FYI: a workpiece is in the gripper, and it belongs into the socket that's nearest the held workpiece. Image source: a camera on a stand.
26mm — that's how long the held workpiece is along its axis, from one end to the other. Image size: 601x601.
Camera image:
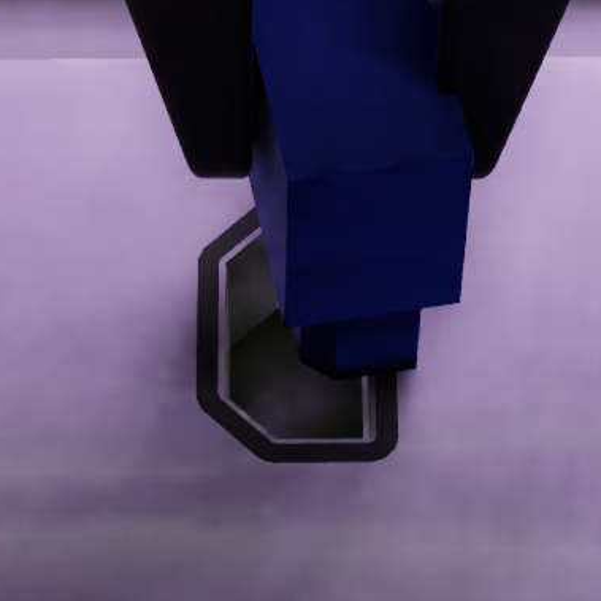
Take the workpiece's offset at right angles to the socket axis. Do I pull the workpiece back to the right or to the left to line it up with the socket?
left
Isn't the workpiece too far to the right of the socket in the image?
Yes
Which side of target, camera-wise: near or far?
Far.
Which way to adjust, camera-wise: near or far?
Near.
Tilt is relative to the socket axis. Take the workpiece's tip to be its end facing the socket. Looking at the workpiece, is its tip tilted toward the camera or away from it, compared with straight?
toward
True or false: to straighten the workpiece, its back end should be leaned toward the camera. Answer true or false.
true
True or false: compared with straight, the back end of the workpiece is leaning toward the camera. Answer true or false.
false
